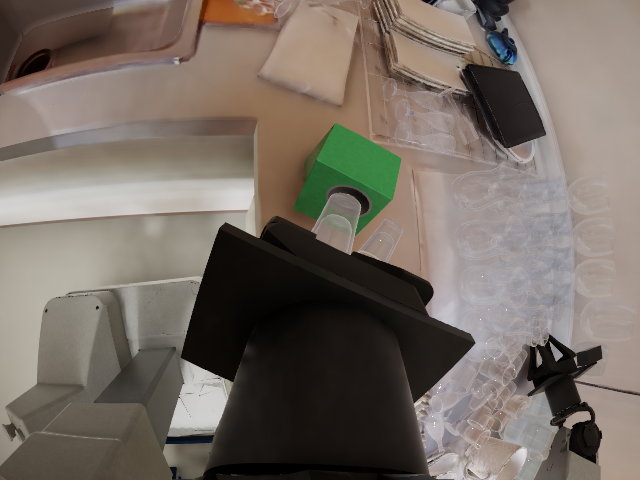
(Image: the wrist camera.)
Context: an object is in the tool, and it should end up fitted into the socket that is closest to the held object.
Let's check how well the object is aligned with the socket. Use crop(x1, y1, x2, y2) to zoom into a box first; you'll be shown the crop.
crop(300, 140, 410, 250)
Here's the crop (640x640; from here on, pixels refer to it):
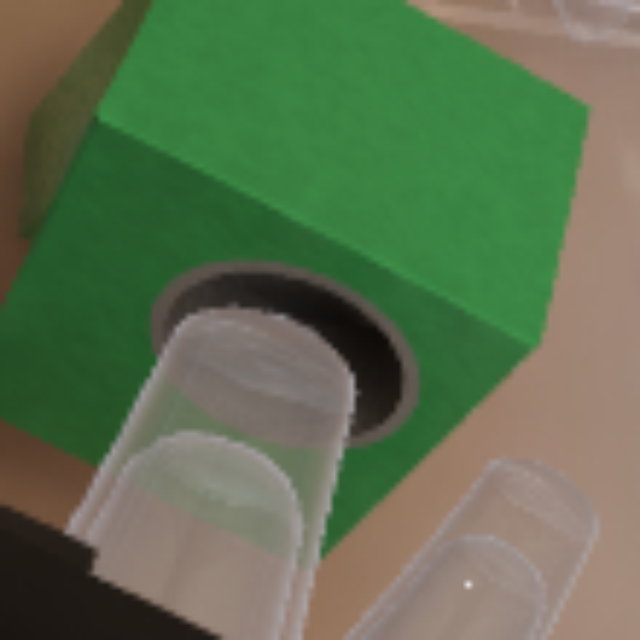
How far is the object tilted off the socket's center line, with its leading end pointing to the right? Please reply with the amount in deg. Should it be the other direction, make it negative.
0
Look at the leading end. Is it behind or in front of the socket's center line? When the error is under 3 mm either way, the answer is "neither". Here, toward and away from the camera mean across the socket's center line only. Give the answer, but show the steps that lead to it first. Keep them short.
Leading end at (264, 365), socket at (282, 360)
Gap along the axis ≈ 2.2 mm
Pushed straight in, it lands at (269, 352)
Its miss has a component of 2.6 px toward the viewer
Scale that way ≈ 4.91 px/mm
Offset = 2.6 / 4.91 = 0.5 mm
Answer: neither
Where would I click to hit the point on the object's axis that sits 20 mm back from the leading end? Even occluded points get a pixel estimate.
(216, 494)
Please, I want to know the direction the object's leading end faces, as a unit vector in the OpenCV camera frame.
[0.34, -0.84, 0.43]
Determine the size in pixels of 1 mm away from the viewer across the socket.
4.9
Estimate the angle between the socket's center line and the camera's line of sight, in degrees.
51
